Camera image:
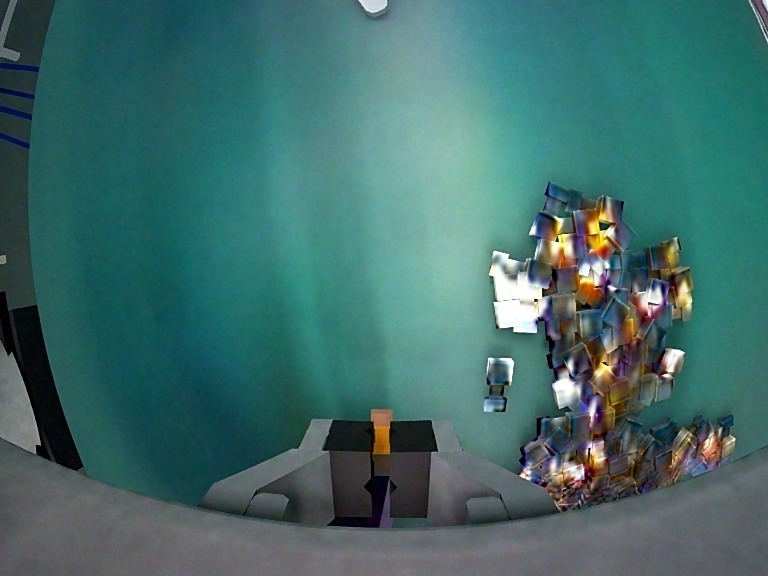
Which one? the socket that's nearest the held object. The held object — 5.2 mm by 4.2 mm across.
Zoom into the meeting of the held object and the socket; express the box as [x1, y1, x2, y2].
[280, 390, 460, 570]
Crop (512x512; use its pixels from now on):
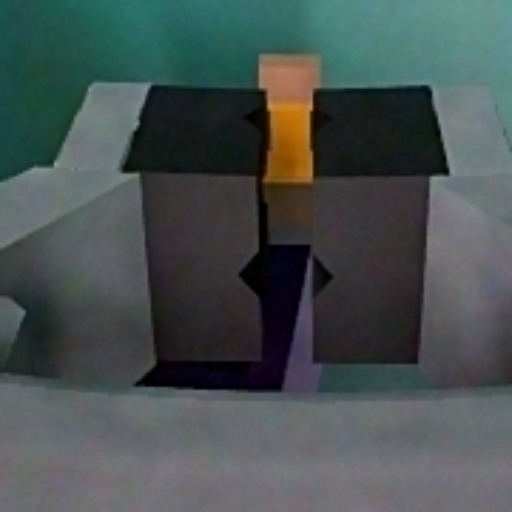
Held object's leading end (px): (291, 230)
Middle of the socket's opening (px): (222, 350)
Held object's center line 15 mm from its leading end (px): (289, 88)
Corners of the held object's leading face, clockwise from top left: (262, 215), (320, 216), (320, 245), (260, 244)
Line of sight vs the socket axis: 32°
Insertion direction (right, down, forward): [0.02, 0.92, 0.40]
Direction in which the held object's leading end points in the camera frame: [0.01, 0.98, 0.18]
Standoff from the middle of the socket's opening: 16.3 mm
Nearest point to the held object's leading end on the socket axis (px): (210, 255)
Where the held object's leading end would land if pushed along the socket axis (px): (294, 326)
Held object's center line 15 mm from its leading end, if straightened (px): (287, 114)
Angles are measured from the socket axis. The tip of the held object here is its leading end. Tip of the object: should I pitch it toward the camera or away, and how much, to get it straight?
Away, 13°
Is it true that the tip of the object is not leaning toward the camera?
No
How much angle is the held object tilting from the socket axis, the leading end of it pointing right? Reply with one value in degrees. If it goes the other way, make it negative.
-2
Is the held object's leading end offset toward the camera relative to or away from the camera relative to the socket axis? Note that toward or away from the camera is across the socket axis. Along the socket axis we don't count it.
Away
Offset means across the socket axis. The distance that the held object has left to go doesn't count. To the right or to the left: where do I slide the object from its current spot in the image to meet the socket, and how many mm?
To the left, 7.1 mm
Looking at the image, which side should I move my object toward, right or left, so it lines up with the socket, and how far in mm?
Left, 7.1 mm
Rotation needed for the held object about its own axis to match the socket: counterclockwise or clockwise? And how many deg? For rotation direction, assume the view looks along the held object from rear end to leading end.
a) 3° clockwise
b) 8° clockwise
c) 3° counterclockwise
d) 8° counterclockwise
b
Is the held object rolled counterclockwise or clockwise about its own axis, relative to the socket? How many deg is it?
Counterclockwise, 8°
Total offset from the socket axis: 7.5 mm
